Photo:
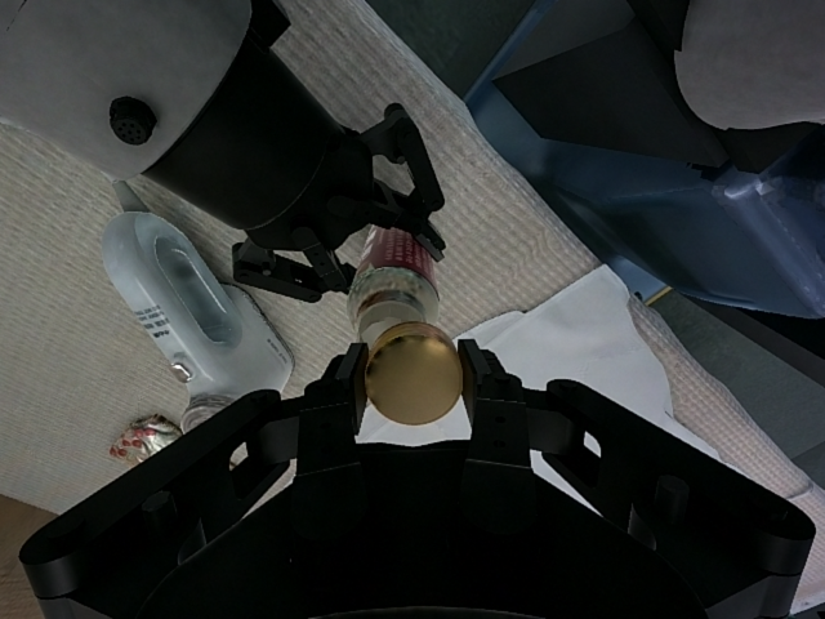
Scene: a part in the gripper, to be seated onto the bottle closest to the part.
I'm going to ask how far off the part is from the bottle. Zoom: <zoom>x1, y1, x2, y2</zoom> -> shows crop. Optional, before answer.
<zoom>320, 270, 500, 450</zoom>
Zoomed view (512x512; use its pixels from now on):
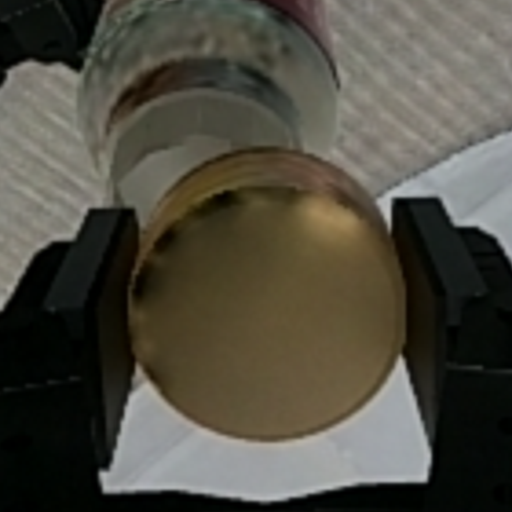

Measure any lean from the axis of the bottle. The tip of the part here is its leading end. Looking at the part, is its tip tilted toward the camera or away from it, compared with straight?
away

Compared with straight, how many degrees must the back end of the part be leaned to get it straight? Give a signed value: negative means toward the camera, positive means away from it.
+14°

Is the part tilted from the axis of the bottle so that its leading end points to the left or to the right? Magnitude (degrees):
2° right

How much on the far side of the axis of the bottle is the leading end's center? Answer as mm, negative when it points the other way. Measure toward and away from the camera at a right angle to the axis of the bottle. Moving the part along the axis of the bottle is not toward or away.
0
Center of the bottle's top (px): (201, 223)
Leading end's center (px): (267, 268)
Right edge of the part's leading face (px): (395, 270)
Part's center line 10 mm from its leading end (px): (267, 296)
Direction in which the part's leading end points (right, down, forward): [0.00, -0.26, 0.97]
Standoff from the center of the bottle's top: 12 mm
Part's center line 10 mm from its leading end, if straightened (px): (268, 309)
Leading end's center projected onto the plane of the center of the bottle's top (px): (265, 224)
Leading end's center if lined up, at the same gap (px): (199, 268)
